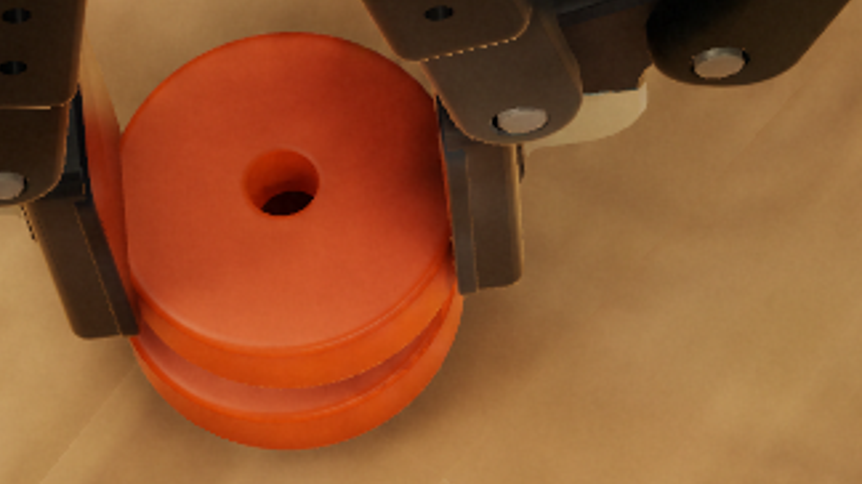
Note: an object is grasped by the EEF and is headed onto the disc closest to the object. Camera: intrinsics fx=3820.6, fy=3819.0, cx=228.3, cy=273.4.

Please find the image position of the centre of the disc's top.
(283,256)
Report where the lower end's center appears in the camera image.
(292,229)
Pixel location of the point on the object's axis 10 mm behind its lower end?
(283,189)
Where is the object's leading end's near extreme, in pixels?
(336,386)
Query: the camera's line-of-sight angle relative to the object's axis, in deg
24.8 deg
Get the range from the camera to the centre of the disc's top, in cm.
39.6 cm
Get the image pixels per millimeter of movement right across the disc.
9.6
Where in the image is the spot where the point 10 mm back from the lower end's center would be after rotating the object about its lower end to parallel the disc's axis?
(282,191)
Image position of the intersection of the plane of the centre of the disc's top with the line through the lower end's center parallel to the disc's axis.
(295,238)
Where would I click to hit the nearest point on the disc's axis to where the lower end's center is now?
(281,247)
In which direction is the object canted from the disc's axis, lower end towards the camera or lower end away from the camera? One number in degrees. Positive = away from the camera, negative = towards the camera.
-1.2
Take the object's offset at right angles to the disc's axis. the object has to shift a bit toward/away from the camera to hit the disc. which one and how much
toward, 1.6 mm
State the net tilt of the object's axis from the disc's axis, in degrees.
1.4 deg
